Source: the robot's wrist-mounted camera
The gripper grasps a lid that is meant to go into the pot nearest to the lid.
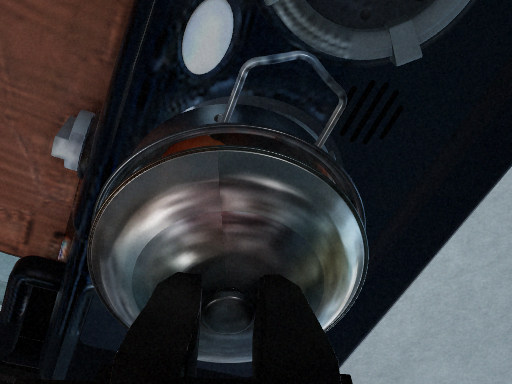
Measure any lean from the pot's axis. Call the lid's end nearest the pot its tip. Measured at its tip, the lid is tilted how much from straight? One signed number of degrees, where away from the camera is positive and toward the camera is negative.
+2.9°
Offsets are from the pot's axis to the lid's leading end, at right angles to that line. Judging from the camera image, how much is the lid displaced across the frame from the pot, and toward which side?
1 mm toward the left
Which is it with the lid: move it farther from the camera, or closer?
Move it farther from the camera, 2 mm.
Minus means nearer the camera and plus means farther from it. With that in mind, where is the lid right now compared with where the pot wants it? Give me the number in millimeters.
-2 mm
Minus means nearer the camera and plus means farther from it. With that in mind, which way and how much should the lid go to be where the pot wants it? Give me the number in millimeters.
+2 mm
